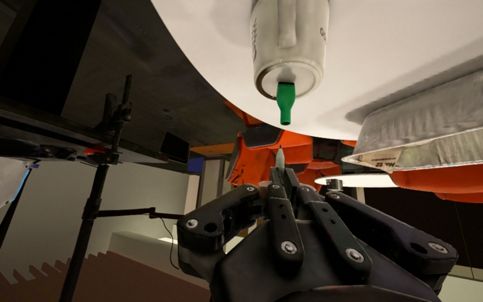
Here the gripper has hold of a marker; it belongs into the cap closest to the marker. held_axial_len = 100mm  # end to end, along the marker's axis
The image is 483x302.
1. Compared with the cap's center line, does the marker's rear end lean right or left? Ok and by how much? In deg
left, 1°
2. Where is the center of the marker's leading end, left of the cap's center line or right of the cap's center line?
left
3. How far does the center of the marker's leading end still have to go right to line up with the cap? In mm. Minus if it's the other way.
4.8
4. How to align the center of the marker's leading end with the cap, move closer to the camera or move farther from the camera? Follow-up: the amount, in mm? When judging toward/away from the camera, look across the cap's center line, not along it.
Hard to tell from this view: somewhere between 11.0 mm closer and 0.0 mm. I'd look again from closer, or from another side.
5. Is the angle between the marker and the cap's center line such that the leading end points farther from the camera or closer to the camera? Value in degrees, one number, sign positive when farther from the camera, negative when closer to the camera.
0
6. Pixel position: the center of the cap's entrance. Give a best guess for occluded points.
[285, 123]
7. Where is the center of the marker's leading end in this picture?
[280, 144]
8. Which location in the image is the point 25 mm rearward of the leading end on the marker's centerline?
[279, 168]
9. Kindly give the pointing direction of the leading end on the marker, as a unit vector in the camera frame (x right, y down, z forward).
[0.09, -0.96, 0.26]
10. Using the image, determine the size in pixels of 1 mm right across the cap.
1.0
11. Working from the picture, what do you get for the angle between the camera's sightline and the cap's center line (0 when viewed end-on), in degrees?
65°
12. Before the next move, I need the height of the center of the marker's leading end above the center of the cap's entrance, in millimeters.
22.0 mm
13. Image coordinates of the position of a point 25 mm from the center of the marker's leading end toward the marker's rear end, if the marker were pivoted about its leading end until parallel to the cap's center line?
[280, 168]
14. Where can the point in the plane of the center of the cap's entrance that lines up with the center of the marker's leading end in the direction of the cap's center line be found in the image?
[280, 124]
